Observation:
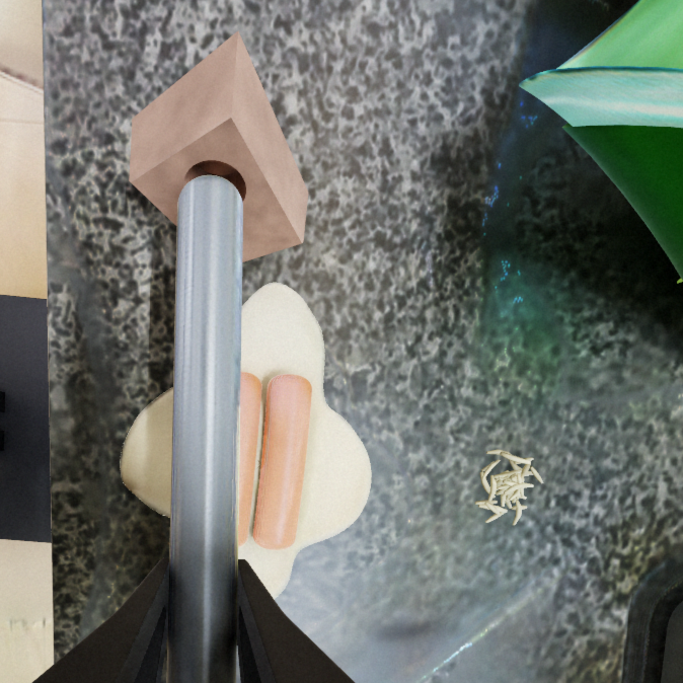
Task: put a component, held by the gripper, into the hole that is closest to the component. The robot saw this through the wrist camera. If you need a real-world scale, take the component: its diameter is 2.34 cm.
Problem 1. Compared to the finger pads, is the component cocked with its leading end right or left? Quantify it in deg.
left, 0.1°
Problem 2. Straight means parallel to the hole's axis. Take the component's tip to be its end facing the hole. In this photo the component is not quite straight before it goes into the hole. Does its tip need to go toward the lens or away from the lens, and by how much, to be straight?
Toward the lens, 7.7°
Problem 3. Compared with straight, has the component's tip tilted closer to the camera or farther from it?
Farther from the camera.
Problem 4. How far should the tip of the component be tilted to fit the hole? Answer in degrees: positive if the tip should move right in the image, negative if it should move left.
+3.2°
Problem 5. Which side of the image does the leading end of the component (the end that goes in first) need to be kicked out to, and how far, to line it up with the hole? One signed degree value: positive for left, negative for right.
-3.2°
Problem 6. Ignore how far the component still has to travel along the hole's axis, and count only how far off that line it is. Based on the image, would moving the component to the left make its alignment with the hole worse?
Yes
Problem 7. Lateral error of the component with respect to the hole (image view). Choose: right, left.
Left
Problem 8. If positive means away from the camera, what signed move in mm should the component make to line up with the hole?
+15 mm
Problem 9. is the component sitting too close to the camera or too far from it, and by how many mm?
too close to the camera, 15 mm
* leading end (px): x=210, y=207
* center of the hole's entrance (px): x=215, y=190
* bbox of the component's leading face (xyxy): [177, 173, 243, 234]
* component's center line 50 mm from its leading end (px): x=207, y=344
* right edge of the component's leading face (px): x=242, y=210
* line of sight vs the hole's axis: 52.2°
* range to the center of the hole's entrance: 16.7 cm
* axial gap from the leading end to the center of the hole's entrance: 18 mm
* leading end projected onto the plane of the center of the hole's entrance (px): x=214, y=153
